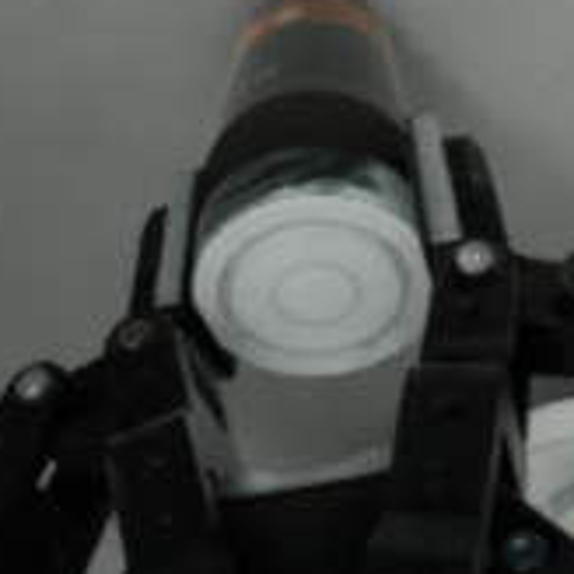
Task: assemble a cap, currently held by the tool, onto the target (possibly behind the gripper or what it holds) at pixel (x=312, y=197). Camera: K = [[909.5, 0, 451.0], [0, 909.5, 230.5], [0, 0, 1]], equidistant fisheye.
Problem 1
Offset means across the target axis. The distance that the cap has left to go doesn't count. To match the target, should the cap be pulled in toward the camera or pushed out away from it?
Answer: Pulled in
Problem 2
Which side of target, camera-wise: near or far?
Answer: Far.
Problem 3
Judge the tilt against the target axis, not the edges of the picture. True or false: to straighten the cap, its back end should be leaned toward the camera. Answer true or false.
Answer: true
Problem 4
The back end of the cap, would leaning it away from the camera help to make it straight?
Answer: No
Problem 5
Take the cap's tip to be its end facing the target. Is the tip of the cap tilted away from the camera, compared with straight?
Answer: No
